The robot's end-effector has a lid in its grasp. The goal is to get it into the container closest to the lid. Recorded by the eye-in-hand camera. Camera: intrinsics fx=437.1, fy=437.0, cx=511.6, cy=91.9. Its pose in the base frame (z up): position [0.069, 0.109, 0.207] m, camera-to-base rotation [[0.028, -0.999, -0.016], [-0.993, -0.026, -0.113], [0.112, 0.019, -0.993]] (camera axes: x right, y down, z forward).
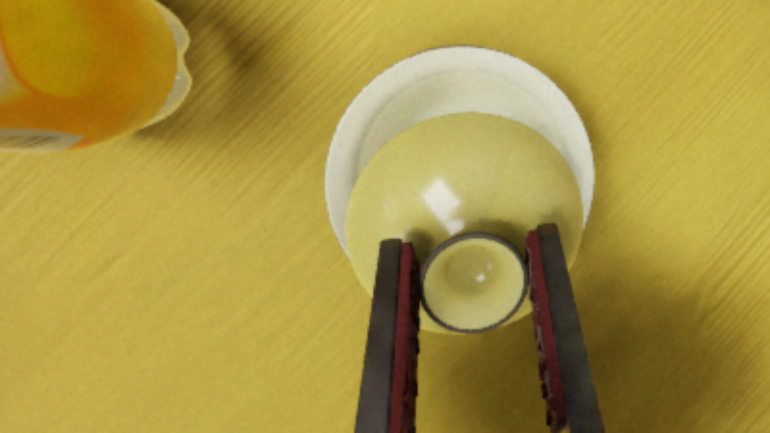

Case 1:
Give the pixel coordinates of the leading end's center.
(468, 226)

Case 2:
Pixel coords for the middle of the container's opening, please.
(464, 179)

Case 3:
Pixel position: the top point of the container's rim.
(464, 50)

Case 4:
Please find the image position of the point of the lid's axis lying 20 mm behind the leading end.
(472, 260)

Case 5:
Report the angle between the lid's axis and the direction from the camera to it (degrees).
27

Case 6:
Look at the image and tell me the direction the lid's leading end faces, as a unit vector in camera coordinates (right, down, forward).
[-0.14, -0.17, 0.97]

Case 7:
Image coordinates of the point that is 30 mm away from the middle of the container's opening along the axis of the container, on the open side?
(464, 204)

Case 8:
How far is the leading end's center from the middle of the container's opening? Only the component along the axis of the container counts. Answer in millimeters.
Unclear when looking along the axis: roughly 6 to 22 mm. A look from the side would settle it.

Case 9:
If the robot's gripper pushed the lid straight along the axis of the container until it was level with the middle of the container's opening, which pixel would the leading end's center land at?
(468, 218)

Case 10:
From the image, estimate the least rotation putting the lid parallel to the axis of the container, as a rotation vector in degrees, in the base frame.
[-2, 9, 0]

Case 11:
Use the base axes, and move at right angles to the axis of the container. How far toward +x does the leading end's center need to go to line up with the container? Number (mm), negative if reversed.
13

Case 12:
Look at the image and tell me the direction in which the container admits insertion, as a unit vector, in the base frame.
[0.00, 0.00, -1.00]

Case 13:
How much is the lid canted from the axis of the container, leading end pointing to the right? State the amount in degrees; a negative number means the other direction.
-2

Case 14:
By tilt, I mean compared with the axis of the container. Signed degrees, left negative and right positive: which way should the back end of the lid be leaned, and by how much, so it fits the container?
-2°

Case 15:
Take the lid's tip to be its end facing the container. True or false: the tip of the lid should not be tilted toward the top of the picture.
True

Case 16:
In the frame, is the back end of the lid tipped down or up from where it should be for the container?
down

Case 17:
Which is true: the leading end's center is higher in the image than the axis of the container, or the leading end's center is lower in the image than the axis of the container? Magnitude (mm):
13 mm lower

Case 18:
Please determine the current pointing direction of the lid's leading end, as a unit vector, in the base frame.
[0.16, 0.04, -0.99]

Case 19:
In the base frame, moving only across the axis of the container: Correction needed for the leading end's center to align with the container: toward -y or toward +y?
+y
